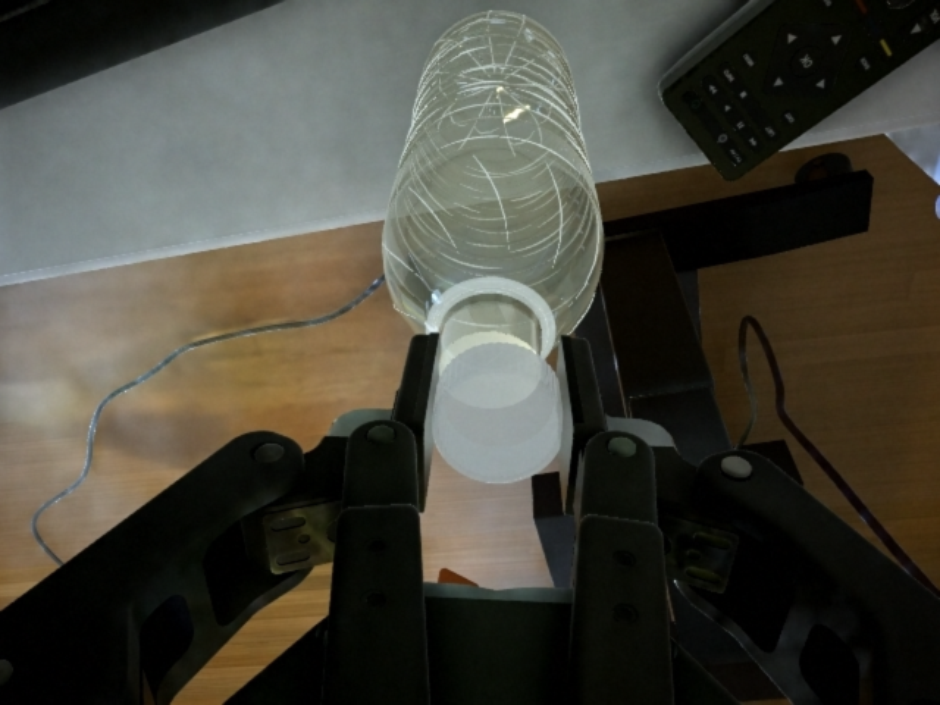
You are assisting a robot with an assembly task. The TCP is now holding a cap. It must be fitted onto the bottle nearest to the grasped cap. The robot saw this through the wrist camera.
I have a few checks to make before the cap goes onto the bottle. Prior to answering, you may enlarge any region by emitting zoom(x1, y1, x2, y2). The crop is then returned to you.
zoom(390, 310, 590, 510)
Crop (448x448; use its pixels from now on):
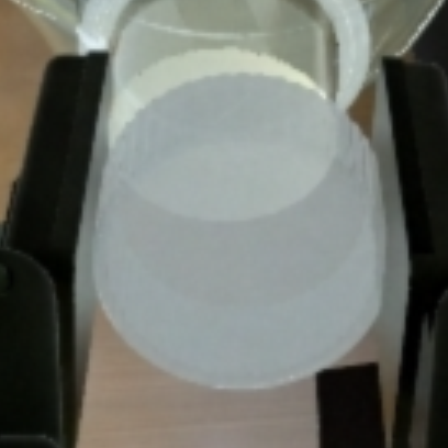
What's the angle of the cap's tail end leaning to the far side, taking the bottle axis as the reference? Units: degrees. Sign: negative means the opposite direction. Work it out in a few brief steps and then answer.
Leading end at (241, 201)
10 mm back along its center line: (241, 250)
If it were straight, that would be at (240, 272)
The difference has a component of 19.1 px to the near side
At about 7.21 px/mm, that's 19.1 / 7.21 = 2.6 mm
Its tail end leans asin(2.6 / 10) = 15° that way, so its leading end points to the far side
Answer: -15
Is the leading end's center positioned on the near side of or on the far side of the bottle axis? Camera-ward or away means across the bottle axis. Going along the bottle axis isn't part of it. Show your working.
Leading end at (241, 201), bottle at (221, 139)
Gap along the axis ≈ 4.8 mm
Pushed straight on, it lands at (241, 169)
Its miss has a component of 30.4 px to the far side
Scale that way ≈ 7.16 px/mm
Offset = 30.4 / 7.16 = 4.2 mm
Answer: far side
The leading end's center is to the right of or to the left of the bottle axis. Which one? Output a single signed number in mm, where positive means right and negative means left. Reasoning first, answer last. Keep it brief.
Leading end at (241, 201), bottle at (221, 139)
Gap along the axis ≈ 4.8 mm
Pushed straight on, it lands at (241, 169)
Its miss has a component of 20.4 px right
Scale that way ≈ 9.66 px/mm
Offset = 20.4 / 9.66 = 2.1 mm
Answer: 2.1
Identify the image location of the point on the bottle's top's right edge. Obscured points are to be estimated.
(339, 141)
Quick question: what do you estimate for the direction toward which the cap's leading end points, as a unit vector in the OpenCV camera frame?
[0.04, -0.42, 0.91]
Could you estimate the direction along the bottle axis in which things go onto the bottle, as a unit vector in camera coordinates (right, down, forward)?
[0.04, -0.64, 0.76]
